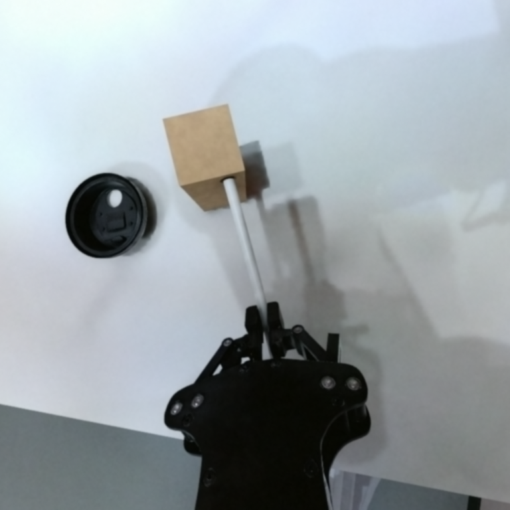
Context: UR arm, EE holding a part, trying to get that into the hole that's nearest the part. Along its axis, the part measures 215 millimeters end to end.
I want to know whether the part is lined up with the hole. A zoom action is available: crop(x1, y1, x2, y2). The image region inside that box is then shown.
crop(170, 140, 270, 240)
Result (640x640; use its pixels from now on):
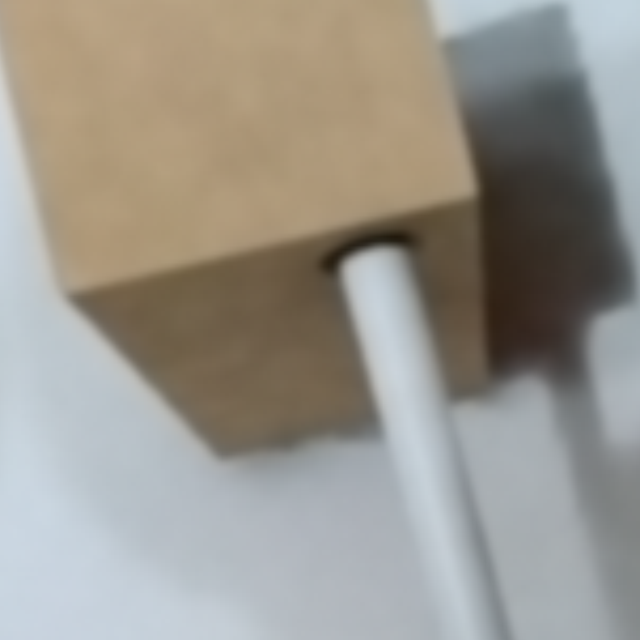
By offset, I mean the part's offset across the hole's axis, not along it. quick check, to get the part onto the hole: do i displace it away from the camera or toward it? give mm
away from the camera, 3.1 mm
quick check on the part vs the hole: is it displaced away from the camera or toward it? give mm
toward the camera, 3.1 mm
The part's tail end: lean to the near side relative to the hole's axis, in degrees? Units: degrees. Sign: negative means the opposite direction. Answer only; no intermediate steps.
-1
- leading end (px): [374, 260]
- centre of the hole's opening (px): [372, 254]
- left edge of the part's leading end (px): [341, 269]
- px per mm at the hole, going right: 8.9
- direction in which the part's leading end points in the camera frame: [-0.25, -0.97, 0.00]
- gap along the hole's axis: 1.8 mm
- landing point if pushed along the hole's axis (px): [370, 244]
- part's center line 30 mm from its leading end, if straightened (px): [440, 526]
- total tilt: 1°
